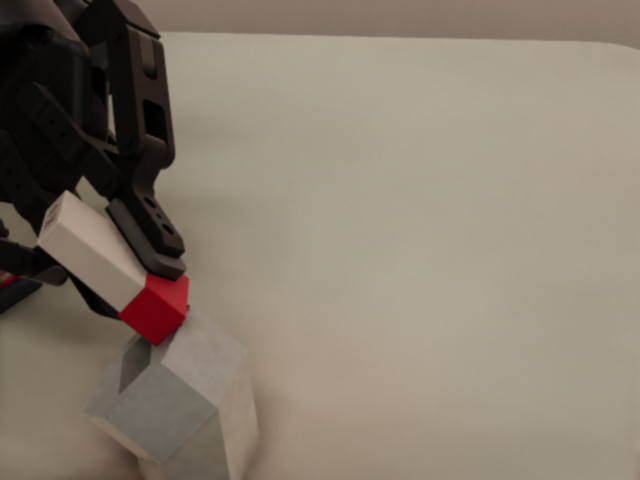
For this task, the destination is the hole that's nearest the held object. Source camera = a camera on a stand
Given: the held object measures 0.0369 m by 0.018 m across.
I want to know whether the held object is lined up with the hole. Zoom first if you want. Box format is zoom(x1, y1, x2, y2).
zoom(0, 150, 330, 480)
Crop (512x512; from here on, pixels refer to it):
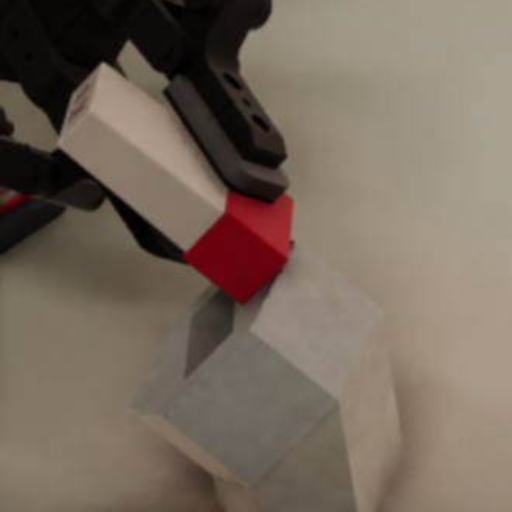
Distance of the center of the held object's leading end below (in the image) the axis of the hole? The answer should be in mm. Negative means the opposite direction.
-24.1
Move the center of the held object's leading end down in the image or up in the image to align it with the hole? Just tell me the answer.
down
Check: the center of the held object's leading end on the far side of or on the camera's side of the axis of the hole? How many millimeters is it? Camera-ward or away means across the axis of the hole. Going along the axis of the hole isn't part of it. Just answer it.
camera's side, 5.2 mm
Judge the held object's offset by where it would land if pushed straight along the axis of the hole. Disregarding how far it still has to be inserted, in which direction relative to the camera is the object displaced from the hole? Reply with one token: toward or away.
toward
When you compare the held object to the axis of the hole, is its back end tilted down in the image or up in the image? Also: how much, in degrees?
down, 1°
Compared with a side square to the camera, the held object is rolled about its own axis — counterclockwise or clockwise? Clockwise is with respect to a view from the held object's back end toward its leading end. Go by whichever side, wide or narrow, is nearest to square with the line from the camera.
clockwise
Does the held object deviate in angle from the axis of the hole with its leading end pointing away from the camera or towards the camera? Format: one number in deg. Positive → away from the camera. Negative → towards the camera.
0
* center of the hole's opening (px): [211, 324]
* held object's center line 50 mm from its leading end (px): [121, 135]
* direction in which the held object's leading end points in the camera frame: [0.74, 0.61, 0.29]
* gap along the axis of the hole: 1.4 mm
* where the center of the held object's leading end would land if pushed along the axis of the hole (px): [273, 256]
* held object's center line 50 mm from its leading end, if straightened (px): [123, 133]
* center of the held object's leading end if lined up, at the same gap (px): [207, 321]
